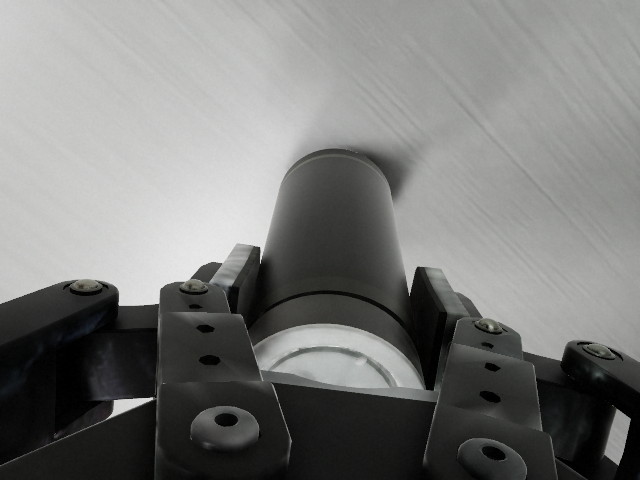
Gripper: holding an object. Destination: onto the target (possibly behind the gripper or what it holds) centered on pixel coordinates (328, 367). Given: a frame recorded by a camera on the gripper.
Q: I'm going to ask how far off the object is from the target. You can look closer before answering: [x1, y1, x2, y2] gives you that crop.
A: [170, 110, 540, 480]
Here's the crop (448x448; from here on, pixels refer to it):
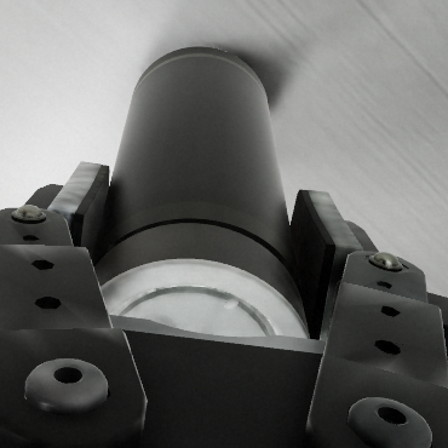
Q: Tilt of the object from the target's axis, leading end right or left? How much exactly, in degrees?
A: 1° right
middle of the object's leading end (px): (190, 324)
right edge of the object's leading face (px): (304, 329)
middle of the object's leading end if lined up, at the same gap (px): (191, 322)
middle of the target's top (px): (192, 311)
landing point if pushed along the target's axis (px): (190, 313)
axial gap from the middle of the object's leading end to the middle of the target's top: 3.0 mm
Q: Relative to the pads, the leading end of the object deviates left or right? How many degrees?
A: Hard to tell from this view: probably between 13° left and 18° right. I'd look again from closer, or from another side.
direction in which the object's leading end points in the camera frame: [0.04, -0.36, 0.93]
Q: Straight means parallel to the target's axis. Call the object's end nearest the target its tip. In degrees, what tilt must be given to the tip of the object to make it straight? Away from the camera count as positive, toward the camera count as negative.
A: -7°
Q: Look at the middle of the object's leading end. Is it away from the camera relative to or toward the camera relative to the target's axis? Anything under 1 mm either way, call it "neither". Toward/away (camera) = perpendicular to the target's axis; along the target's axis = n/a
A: neither
